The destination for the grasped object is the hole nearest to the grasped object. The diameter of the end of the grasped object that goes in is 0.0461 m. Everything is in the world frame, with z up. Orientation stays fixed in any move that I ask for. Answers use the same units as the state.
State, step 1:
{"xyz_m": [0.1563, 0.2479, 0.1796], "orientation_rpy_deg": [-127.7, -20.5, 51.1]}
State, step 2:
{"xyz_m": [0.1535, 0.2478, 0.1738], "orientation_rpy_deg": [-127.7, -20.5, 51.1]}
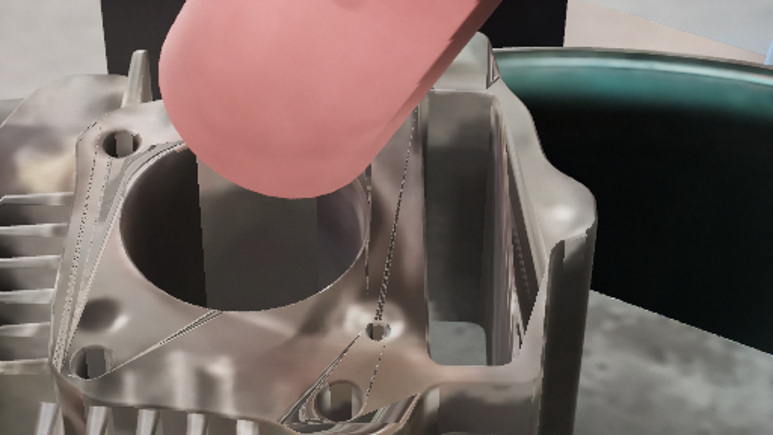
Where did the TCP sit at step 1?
[0.1563, 0.2479, 0.1796]
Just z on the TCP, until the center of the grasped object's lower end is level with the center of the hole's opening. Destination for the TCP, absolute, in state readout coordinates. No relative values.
[0.1535, 0.2478, 0.1528]
